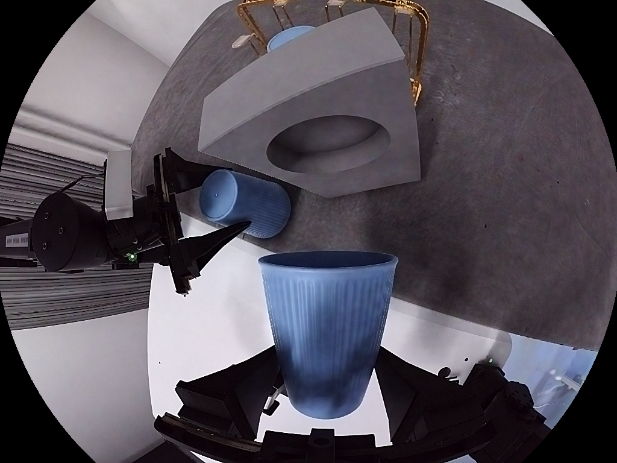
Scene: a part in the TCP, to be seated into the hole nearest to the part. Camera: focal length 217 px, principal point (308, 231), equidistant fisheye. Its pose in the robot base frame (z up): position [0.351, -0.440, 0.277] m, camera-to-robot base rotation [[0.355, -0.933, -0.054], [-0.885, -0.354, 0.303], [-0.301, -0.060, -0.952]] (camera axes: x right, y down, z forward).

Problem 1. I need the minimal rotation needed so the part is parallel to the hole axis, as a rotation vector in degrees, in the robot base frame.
[-2, 3, 7]
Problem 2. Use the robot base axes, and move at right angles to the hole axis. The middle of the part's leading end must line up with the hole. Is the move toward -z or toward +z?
-z
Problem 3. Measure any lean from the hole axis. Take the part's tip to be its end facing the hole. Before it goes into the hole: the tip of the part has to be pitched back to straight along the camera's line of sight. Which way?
Away from the lens
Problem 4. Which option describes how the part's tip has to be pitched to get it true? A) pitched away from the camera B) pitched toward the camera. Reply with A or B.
A
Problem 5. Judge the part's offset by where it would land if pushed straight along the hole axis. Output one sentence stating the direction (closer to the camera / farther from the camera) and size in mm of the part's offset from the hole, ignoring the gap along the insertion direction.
The part is 6.4 mm closer to the camera.
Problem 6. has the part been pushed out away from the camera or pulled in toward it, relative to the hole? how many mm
pulled in toward the camera, 6.4 mm
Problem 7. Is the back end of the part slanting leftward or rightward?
It slants leftward.
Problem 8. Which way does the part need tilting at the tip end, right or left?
Left
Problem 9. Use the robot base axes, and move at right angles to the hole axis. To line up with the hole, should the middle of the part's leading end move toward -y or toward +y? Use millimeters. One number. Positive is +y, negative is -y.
-7.1
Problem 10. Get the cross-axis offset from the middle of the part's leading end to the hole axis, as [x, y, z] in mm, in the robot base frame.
[3.8, -7.1, -8.0]
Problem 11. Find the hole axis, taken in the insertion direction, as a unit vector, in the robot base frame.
[0.88, 0.47, 0.00]
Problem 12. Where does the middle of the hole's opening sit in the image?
(329, 151)
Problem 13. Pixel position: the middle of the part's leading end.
(328, 256)
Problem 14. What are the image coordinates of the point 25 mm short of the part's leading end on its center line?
(328, 296)
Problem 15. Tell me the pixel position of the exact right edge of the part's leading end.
(395, 255)
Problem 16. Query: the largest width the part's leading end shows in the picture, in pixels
141
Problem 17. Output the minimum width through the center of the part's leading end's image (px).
18
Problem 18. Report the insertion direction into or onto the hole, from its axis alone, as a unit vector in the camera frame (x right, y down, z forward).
[-0.10, -0.99, 0.10]
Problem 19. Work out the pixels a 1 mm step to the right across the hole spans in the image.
1.4
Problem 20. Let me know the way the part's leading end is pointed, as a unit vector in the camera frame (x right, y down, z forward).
[-0.02, -1.00, 0.00]
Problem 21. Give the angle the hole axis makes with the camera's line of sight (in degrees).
64
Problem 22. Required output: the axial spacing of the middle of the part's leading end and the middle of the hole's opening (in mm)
71.1
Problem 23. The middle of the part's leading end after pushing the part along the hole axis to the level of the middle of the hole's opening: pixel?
(315, 148)
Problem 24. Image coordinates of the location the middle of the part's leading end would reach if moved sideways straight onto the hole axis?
(342, 254)
